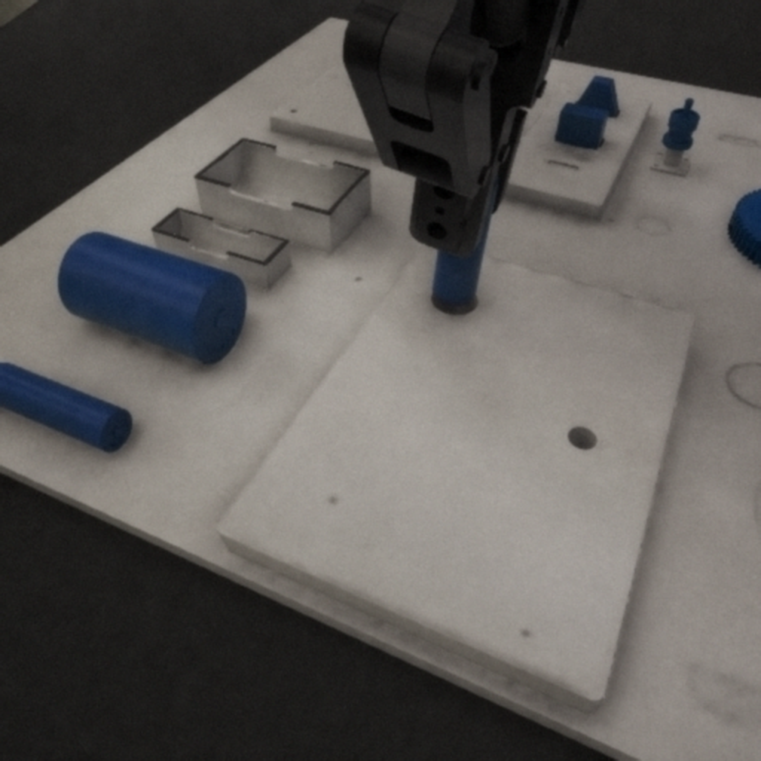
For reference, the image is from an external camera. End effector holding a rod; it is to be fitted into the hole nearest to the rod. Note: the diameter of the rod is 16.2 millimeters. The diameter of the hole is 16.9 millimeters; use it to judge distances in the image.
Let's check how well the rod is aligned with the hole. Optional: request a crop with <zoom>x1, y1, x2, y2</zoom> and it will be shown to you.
<zoom>350, 190, 500, 340</zoom>
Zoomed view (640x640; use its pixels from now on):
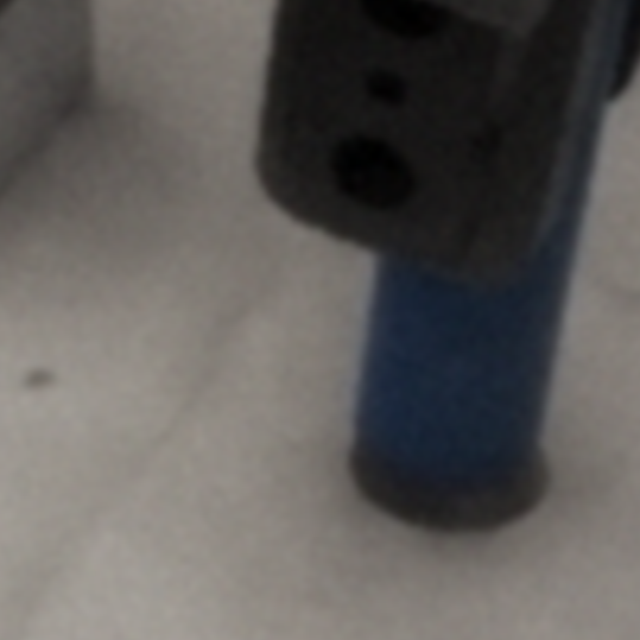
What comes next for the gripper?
Tilt the rod's upper end 3 degrees left and 9 degrees farther from the camera, pivoting on its leading end. Move the rod 0.6 mm right. Then slide it straight in.
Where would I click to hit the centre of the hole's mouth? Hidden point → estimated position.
(449, 465)
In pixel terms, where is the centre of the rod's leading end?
(446, 427)
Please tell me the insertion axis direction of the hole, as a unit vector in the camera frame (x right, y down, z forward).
[-0.01, 0.70, 0.71]
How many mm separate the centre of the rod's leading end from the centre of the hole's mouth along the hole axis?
3.9 mm
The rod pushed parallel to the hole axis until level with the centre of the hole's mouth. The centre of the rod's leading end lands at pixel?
(442, 462)
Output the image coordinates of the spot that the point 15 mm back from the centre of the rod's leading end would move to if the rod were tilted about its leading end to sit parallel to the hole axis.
(461, 282)
